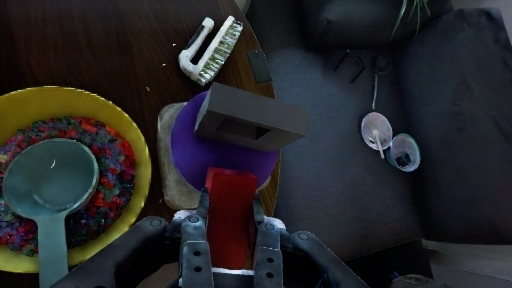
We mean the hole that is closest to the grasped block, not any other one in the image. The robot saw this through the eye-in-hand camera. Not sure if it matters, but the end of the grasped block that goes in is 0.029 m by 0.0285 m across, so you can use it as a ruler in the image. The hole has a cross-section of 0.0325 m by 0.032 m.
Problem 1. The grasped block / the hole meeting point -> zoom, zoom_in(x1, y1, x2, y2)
zoom_in(130, 38, 380, 288)
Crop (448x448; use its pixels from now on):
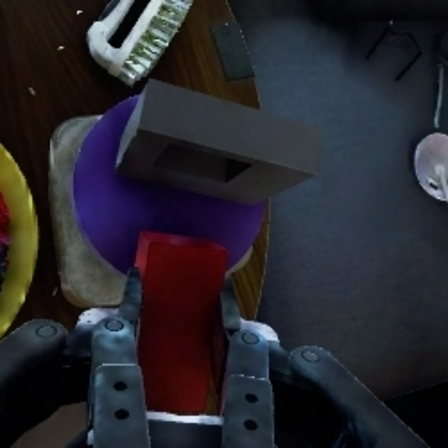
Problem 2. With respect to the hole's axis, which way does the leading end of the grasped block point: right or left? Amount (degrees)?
1° left
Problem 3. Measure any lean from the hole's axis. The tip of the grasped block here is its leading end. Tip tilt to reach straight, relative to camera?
16° away from the camera.
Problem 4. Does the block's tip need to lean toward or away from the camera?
It needs to lean away from the camera.
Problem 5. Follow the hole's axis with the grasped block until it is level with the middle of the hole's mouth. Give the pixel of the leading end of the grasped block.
(196, 164)
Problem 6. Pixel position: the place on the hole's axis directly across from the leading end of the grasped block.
(187, 240)
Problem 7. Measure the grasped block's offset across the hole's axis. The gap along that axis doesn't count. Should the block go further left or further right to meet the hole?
right
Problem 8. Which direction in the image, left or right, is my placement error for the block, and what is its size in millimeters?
Left, 1.7 mm
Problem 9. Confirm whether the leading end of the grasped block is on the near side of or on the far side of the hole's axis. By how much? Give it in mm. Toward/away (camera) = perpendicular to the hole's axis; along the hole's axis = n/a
Hard to tell from this view: somewhere between 3.0 mm to the near side and 8.0 mm to the far side. A closer look or another angle would help.
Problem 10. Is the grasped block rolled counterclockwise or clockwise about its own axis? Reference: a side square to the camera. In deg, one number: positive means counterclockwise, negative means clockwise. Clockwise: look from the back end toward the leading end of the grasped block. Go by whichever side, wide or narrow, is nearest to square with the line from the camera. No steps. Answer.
-13
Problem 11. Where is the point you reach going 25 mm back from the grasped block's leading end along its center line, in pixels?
(172, 305)
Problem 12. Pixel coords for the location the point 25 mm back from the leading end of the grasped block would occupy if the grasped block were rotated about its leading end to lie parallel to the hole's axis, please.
(170, 307)
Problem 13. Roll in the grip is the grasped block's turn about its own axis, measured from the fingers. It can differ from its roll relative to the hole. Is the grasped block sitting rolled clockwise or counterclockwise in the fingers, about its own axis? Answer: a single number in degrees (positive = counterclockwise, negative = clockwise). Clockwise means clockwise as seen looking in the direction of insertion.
-9
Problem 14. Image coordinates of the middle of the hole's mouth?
(200, 164)
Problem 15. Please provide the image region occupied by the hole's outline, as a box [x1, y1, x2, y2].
[152, 142, 253, 183]
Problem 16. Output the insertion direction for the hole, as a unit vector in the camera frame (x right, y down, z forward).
[0.15, -0.95, 0.26]
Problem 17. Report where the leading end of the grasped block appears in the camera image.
(182, 240)
